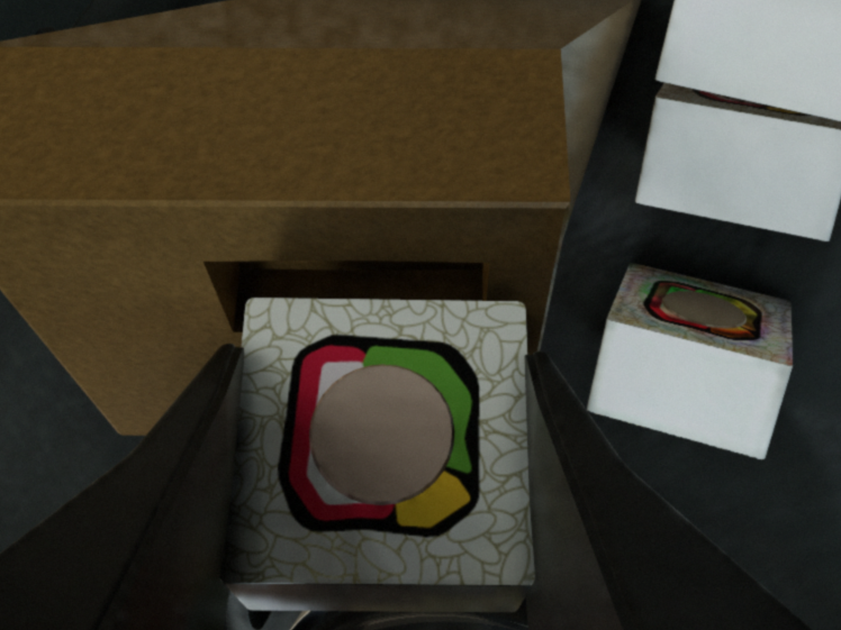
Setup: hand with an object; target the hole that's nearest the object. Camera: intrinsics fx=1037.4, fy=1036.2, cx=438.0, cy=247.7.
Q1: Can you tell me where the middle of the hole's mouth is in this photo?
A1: (352, 299)

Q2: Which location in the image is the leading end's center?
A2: (387, 330)

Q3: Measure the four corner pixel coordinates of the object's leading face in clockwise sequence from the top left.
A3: (245, 297), (525, 300), (512, 359), (265, 356)

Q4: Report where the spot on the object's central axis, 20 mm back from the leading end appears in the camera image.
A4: (383, 470)

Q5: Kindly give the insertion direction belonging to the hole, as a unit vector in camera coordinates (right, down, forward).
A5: [0.01, -0.87, 0.49]

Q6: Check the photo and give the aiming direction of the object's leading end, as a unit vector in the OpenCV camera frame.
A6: [0.00, -0.89, 0.46]

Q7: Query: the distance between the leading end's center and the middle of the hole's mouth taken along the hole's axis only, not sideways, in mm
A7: 5.4

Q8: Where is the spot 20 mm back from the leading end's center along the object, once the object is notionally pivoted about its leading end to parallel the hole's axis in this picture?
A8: (383, 468)

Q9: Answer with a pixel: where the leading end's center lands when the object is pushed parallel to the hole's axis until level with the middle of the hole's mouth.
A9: (388, 295)

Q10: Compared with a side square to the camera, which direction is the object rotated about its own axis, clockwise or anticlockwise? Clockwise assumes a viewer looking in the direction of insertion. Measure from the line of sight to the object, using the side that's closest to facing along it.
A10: Anticlockwise

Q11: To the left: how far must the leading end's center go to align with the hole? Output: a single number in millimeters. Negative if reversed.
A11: 5.2

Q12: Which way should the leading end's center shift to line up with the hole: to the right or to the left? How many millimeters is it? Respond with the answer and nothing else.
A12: 5.2 mm left

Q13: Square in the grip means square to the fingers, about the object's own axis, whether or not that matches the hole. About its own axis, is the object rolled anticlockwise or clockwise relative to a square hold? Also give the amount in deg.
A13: 1.4° anticlockwise

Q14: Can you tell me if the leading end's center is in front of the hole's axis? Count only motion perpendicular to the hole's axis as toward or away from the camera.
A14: Yes

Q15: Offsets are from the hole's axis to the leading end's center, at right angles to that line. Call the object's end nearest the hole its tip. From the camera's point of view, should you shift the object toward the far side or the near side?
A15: The far side

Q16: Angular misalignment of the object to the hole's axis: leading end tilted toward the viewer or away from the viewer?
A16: Toward

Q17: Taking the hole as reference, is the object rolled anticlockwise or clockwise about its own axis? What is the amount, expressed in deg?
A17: 1.5° clockwise

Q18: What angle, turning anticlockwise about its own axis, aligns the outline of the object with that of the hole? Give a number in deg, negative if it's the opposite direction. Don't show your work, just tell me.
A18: 1.5
